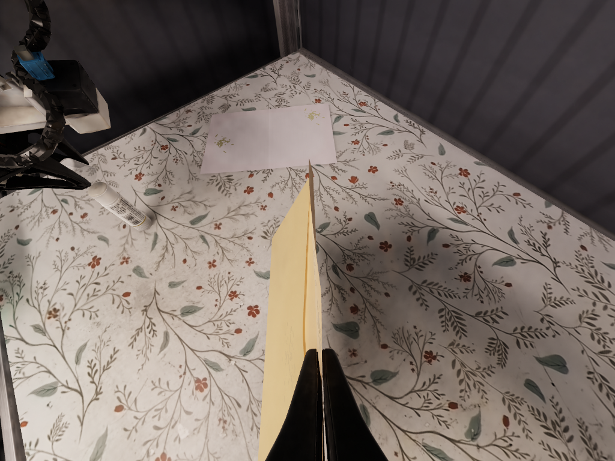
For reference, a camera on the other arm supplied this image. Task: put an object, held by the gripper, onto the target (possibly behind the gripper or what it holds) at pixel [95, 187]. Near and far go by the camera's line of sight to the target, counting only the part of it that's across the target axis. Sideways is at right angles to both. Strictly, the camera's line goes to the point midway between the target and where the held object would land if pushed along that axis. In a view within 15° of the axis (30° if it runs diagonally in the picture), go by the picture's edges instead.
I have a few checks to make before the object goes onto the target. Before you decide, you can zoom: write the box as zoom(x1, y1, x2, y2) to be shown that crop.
zoom(40, 130, 140, 230)
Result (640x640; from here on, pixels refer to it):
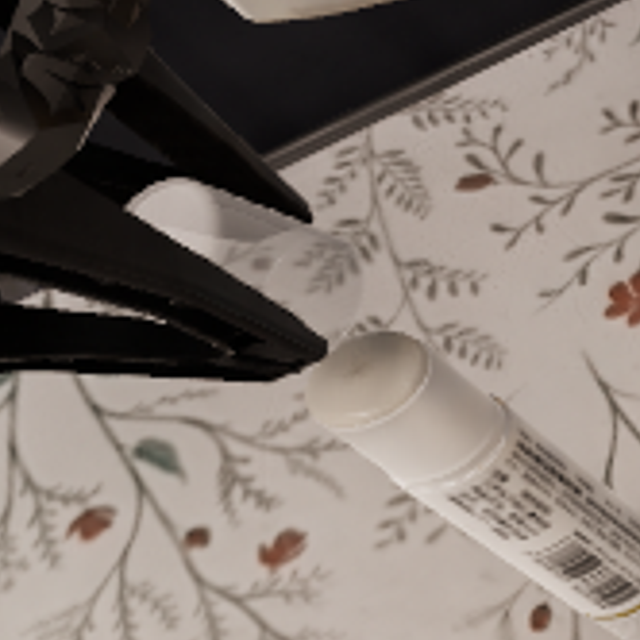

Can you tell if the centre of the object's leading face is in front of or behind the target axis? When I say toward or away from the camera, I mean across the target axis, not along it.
behind

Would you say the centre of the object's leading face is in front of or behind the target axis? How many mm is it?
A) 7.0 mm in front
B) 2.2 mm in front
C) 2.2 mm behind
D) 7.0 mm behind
D

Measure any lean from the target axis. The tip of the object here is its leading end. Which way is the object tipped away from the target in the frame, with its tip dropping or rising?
rising

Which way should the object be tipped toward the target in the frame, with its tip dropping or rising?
dropping
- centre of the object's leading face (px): (312, 298)
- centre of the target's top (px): (354, 369)
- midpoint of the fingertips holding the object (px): (284, 286)
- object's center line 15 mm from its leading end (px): (223, 266)
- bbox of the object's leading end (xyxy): [257, 234, 367, 362]
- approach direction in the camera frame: [0.06, 0.47, 0.88]
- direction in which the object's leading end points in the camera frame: [0.21, 0.17, 0.96]
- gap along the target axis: 11.1 mm
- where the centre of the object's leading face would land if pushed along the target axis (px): (359, 335)
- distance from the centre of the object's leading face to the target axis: 8.8 mm
